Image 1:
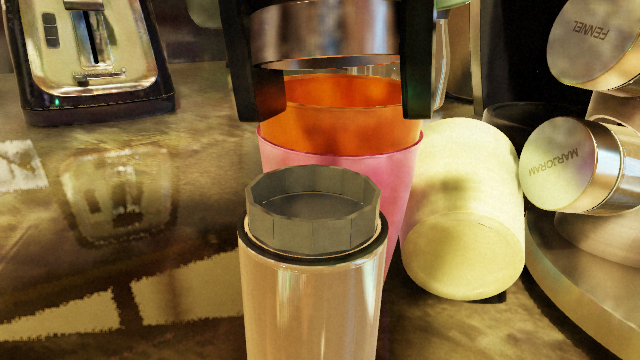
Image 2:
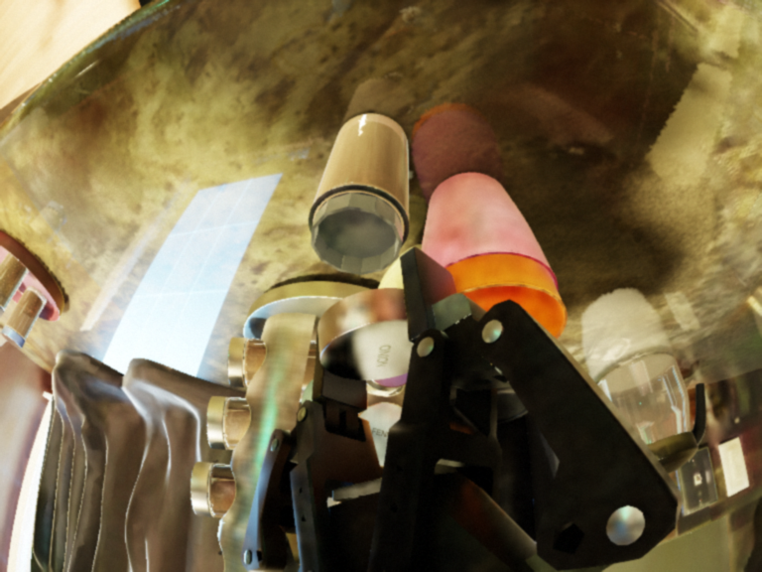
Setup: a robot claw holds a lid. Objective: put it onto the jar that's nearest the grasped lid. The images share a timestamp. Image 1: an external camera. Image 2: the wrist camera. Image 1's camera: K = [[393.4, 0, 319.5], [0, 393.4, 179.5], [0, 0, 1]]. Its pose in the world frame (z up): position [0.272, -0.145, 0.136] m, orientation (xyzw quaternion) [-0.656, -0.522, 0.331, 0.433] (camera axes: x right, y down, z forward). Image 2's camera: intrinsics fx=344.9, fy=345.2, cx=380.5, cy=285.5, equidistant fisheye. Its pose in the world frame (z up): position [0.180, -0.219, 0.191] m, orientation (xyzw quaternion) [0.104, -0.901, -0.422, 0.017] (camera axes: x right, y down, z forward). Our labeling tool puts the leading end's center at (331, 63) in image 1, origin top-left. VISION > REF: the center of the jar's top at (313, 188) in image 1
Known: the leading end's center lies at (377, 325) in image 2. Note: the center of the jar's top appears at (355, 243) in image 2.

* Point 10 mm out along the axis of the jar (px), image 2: (352, 261)
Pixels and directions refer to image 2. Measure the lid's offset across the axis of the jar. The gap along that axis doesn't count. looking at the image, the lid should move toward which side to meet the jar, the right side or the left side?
the left side
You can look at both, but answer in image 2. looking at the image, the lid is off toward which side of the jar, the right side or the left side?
the right side
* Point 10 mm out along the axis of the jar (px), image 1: (313, 155)
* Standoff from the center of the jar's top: 32.0 mm
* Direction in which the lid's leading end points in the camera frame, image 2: [-0.16, -0.77, 0.62]
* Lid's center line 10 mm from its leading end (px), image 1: (329, 25)
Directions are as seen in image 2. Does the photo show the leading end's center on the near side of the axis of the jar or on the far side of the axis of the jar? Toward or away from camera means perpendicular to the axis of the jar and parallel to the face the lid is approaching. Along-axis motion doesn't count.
Far side
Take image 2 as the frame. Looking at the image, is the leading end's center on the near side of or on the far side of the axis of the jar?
Far side
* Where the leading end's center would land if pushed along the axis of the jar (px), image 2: (382, 261)
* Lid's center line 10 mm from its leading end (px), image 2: (381, 349)
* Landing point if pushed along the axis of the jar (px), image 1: (328, 169)
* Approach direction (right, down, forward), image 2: [0.06, -0.76, 0.64]
